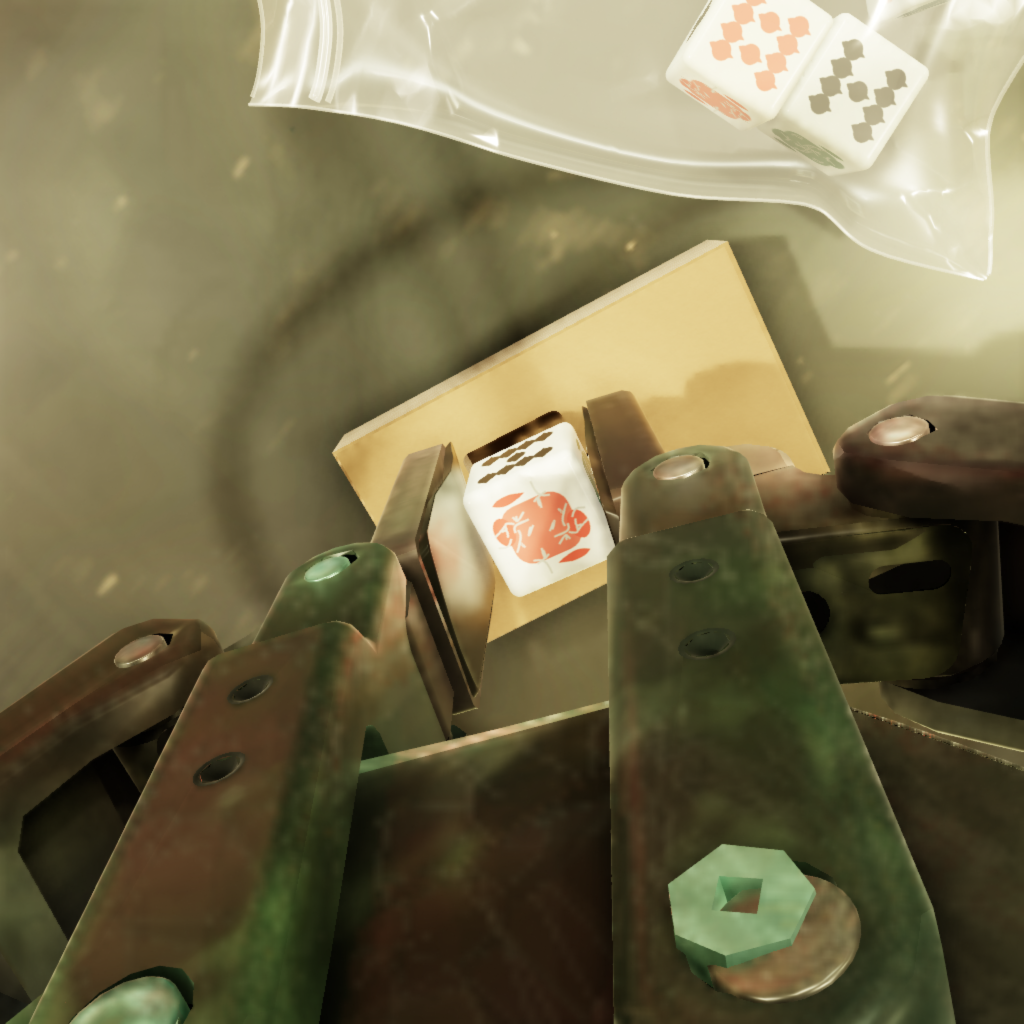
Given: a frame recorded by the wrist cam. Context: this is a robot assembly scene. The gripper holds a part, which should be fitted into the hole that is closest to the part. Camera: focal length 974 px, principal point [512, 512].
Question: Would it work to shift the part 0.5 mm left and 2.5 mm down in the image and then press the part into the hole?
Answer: Not yet. Tilt the part's rear end 3 degrees right and 4 degrees up in the image, pivoting on its leading end. Then make that move, and push it straight in.

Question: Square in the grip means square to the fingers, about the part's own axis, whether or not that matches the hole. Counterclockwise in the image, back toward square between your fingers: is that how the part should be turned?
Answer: No

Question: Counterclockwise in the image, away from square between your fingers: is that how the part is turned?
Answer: Yes

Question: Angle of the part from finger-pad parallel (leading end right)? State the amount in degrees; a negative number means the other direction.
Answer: 0

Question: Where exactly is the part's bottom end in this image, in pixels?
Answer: [542, 488]

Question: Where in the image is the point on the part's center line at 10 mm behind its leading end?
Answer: [543, 512]

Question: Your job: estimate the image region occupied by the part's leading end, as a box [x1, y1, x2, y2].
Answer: [468, 416, 616, 557]

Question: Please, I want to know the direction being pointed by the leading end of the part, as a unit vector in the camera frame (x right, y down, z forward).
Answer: [0.02, -0.34, 0.94]

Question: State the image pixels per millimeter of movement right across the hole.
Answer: 6.3

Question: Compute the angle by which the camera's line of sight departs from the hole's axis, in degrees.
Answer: 15 degrees

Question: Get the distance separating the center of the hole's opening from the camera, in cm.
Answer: 15.5 cm

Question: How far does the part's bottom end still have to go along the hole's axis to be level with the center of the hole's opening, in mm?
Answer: Hard to tell when looking along the axis: roughly 9 to 25 mm. A side view would settle it.

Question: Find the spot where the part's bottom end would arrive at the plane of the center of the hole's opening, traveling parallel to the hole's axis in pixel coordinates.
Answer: [537, 464]

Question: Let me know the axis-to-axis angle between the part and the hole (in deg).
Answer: 5 degrees
